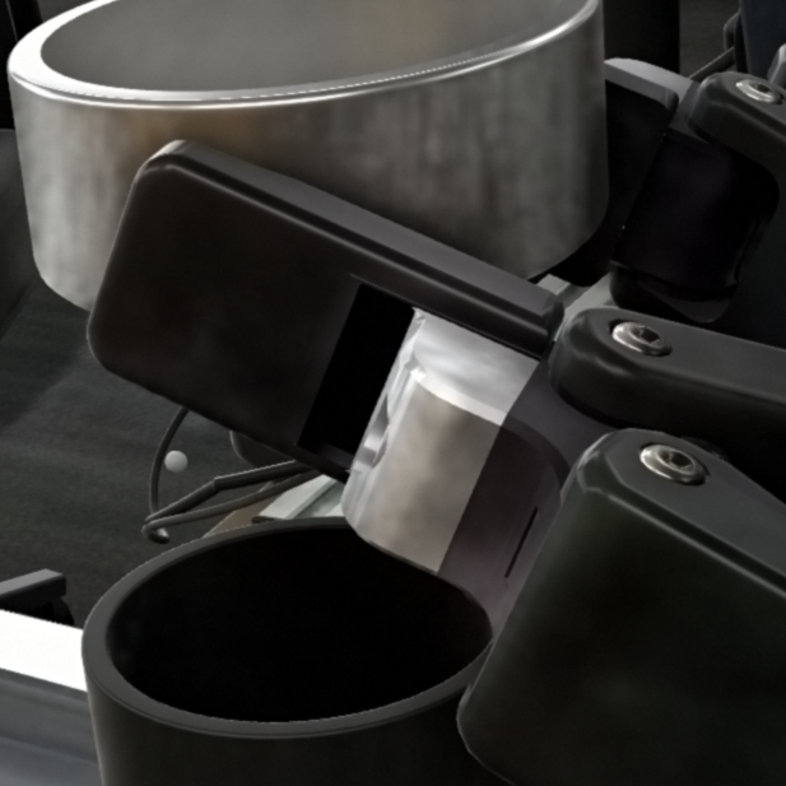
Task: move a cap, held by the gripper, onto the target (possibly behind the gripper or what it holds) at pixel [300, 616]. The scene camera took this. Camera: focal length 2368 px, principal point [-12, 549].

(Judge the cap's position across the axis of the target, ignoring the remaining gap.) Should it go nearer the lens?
No
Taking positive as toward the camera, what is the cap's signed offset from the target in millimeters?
+1.6 mm
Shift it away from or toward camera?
Away
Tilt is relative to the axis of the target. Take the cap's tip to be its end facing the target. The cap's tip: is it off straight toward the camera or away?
Toward, by 2°.
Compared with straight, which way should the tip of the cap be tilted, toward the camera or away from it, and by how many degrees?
Away from the camera, 2°
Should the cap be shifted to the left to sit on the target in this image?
Yes
